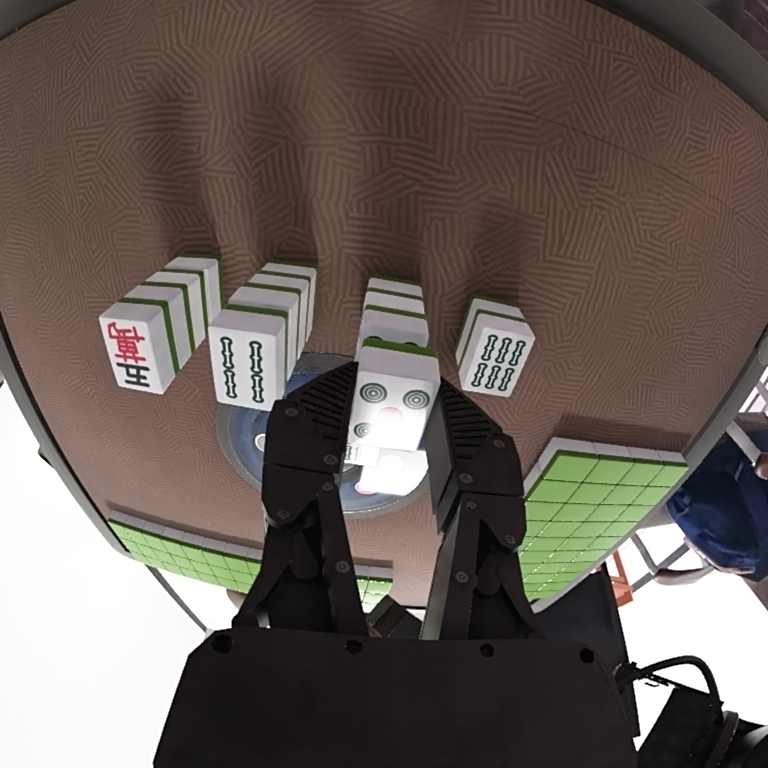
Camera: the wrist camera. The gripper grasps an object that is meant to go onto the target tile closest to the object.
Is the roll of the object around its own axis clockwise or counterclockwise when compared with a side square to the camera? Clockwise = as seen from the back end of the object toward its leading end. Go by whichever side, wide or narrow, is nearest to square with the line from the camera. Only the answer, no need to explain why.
Clockwise
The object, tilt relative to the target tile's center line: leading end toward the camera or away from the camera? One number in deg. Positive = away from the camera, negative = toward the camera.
-3
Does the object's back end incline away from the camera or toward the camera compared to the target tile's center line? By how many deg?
3 degrees away
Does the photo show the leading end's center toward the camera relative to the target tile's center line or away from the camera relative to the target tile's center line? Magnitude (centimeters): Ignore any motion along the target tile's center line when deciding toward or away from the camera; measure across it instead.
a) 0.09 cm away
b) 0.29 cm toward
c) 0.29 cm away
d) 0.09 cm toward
b
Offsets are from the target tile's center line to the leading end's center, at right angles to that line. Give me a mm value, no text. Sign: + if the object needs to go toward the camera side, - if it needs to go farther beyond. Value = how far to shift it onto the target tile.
-2.9
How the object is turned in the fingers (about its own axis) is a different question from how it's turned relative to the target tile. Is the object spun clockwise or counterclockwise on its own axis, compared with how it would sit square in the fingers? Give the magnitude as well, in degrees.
1 degree counterclockwise
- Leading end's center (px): (392, 381)
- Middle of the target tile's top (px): (387, 368)
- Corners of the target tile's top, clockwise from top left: (361, 323), (430, 335), (409, 406), (349, 397)
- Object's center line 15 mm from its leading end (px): (391, 401)
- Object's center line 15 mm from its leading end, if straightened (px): (391, 400)
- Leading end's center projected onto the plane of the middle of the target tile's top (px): (392, 363)
